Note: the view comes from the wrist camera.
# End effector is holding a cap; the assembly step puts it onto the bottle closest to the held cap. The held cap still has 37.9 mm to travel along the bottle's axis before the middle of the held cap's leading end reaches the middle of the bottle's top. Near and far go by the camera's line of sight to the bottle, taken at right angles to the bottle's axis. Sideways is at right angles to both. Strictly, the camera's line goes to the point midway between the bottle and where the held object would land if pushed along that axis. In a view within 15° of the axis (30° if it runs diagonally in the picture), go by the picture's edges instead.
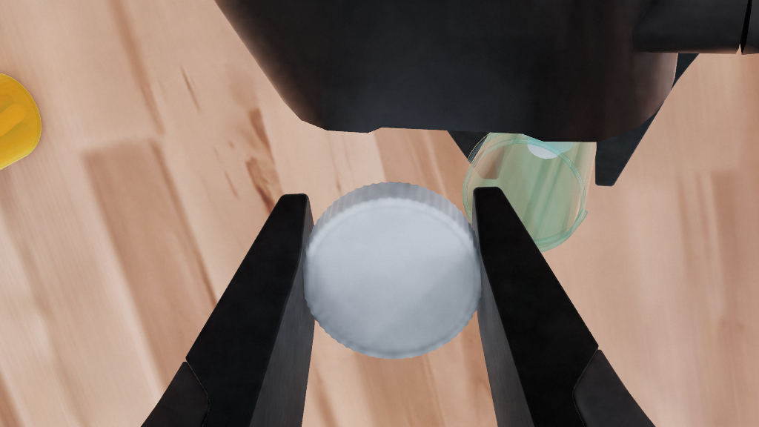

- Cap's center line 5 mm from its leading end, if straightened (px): (384,276)
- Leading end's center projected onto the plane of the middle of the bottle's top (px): (444,178)
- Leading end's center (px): (393,262)
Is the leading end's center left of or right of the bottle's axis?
Left
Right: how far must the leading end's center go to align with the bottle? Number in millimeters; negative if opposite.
14.5
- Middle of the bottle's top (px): (522,198)
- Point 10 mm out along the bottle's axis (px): (515,218)
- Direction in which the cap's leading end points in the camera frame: [0.04, -0.40, 0.92]
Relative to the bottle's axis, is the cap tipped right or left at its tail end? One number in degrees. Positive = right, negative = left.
13
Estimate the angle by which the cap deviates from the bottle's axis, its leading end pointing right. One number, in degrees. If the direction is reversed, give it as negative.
-13
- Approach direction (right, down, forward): [0.27, -0.37, 0.89]
